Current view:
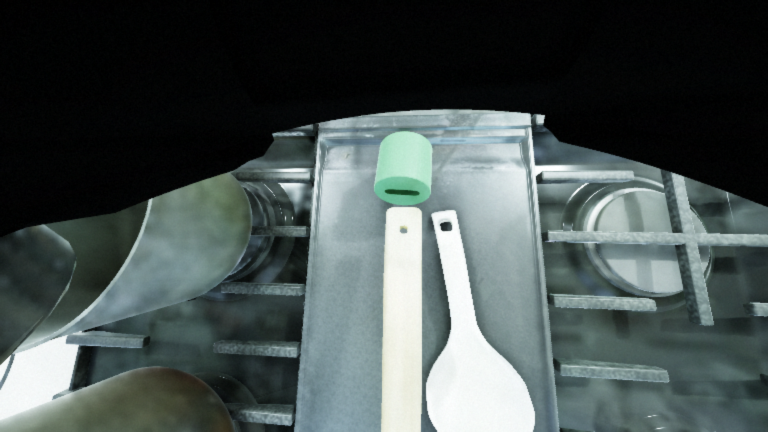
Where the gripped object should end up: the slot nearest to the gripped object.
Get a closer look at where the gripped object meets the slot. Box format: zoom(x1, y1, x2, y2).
zoom(300, 150, 520, 370)
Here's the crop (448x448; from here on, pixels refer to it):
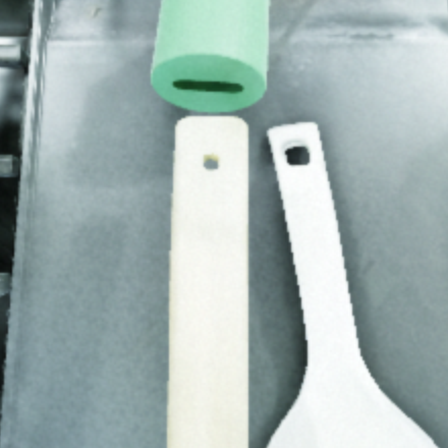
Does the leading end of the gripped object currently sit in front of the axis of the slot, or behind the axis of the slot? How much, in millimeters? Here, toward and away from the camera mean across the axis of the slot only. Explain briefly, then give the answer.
Leading end at [211, 119], slot at [207, 86]
Gap along the axis ≈ 17.8 mm
Pushed straight in, it lands at [215, 78]
Its miss has a component of 8.4 px toward the viewer
Scale that way ≈ 1.31 px/mm
Offset = 8.4 / 1.31 = 6.4 mm
=> In front, 6.4 mm
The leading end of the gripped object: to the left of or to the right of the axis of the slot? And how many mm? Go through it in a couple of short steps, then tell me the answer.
Leading end at [211, 119], slot at [207, 86]
Gap along the axis ≈ 17.8 mm
Pushed straight in, it lands at [215, 78]
Its miss has a component of 6.6 px to the right
Scale that way ≈ 2.55 px/mm
Offset = 6.6 / 2.55 = 2.6 mm
=> Right, 2.6 mm
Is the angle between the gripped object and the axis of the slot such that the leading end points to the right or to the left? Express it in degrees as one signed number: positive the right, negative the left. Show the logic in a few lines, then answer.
Leading end at [211, 119]
50 mm back along its center line: [211, 256]
If it were straight, that would be at [200, 255]
The difference has a component of 11.1 px to the right
At about 3.06 px/mm, that's 11.1 / 3.06 = 3.6 mm
Its back end leans asin(3.6 / 50) = 4° that way, so its leading end points to the left
=> -4
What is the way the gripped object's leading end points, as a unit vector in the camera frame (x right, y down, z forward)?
[0.04, -0.92, 0.40]
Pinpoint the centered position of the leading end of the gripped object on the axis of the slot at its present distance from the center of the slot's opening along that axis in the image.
[204, 126]
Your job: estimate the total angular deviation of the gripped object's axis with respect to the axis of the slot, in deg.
4°
